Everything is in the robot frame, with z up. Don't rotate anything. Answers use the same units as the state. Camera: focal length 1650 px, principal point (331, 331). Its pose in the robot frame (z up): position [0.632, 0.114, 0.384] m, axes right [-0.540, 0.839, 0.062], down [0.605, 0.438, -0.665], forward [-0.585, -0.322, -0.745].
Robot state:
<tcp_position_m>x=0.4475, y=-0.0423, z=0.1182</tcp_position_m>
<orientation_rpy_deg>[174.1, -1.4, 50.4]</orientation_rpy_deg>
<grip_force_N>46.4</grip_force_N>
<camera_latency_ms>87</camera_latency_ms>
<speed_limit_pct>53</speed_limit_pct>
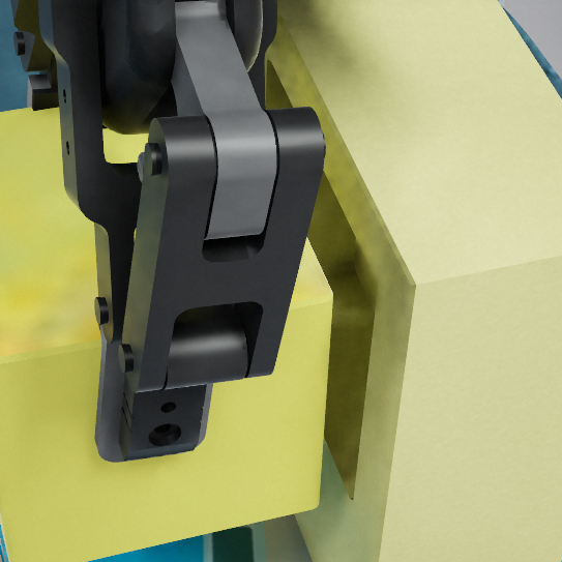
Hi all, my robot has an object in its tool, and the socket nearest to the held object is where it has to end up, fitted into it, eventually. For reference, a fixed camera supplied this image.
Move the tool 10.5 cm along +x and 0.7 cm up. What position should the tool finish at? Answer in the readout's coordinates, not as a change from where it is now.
x=0.5525, y=-0.0423, z=0.1252

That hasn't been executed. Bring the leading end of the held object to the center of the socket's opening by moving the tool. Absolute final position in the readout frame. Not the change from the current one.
x=0.4419, y=-0.0380, z=0.1186
